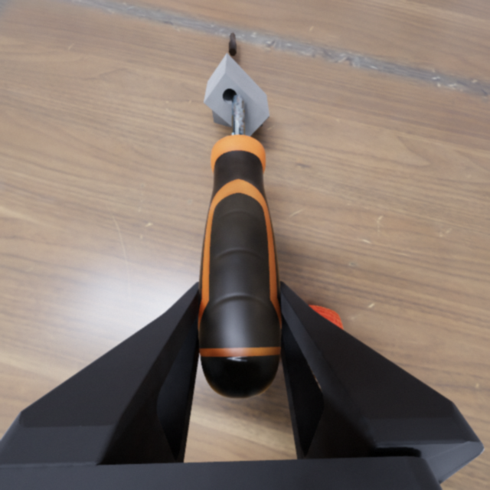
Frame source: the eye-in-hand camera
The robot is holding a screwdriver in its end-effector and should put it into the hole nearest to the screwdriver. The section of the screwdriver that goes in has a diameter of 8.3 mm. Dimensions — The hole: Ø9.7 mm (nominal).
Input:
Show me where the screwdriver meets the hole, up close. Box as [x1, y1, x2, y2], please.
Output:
[180, 70, 280, 170]
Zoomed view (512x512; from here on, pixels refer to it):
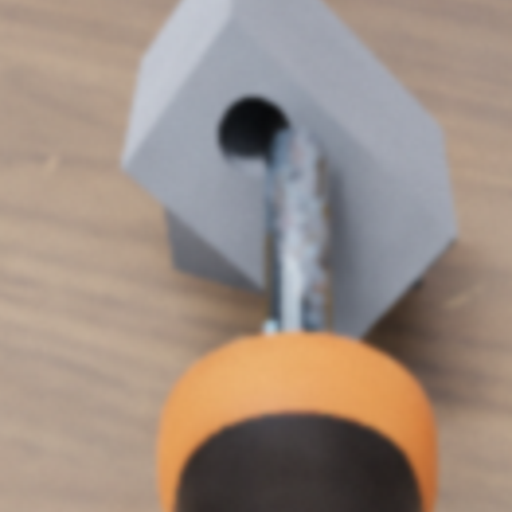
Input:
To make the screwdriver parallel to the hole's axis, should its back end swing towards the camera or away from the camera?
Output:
Towards
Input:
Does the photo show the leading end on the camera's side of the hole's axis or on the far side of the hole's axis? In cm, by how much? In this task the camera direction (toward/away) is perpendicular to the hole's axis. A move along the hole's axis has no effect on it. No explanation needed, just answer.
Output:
Far side, 0.13 cm
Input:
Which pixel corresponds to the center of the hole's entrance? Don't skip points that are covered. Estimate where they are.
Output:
[254, 137]
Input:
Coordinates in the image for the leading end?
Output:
[296, 157]
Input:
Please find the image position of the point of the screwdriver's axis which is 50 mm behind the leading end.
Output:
[298, 445]
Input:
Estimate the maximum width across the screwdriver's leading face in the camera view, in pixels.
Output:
63 px
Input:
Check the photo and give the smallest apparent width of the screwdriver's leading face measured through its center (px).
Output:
60 px
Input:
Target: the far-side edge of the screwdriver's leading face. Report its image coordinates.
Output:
[294, 187]
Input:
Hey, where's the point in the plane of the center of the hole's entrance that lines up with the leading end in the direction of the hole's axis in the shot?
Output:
[296, 151]
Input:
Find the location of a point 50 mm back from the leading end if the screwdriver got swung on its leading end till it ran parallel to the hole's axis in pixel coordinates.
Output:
[294, 368]
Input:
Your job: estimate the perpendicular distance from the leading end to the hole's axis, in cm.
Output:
0.57 cm
